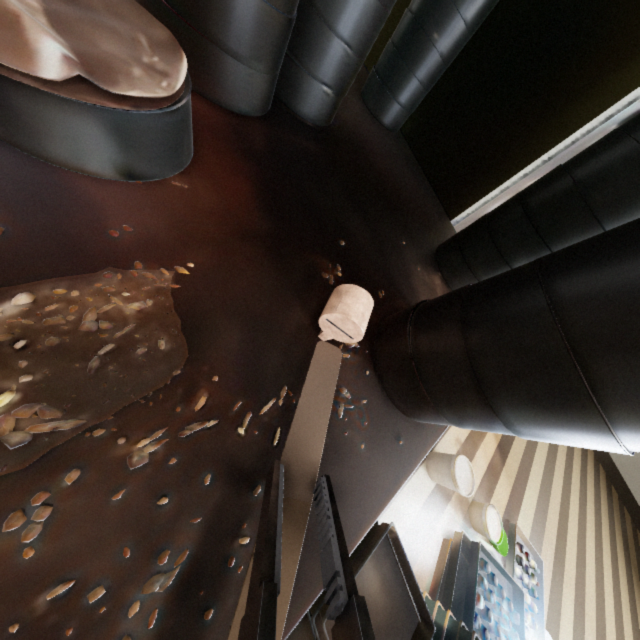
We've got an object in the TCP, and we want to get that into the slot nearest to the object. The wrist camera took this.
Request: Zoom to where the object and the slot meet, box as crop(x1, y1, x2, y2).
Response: crop(210, 240, 410, 440)
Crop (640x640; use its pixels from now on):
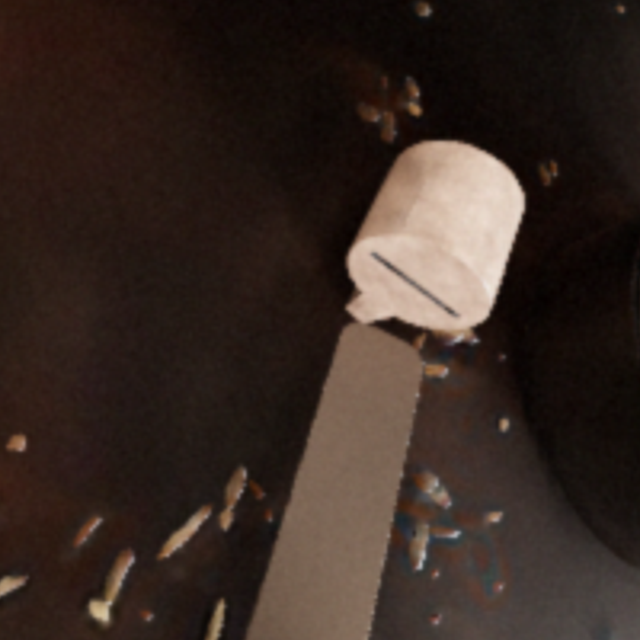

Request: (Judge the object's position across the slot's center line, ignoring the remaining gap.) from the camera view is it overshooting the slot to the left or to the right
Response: to the left

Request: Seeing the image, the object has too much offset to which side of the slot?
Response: The left

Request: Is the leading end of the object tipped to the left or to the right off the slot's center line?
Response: left

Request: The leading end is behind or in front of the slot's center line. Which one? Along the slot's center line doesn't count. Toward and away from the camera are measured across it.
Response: behind

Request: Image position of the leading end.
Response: [387, 333]

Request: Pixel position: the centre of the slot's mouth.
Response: [416, 286]

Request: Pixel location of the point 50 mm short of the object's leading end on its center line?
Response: [343, 501]

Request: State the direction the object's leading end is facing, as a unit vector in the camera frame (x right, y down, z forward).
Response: [0.25, -0.80, 0.54]

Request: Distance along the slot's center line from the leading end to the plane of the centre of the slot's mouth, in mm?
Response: 14.7 mm

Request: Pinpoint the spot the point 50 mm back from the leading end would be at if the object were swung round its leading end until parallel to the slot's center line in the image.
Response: [319, 491]
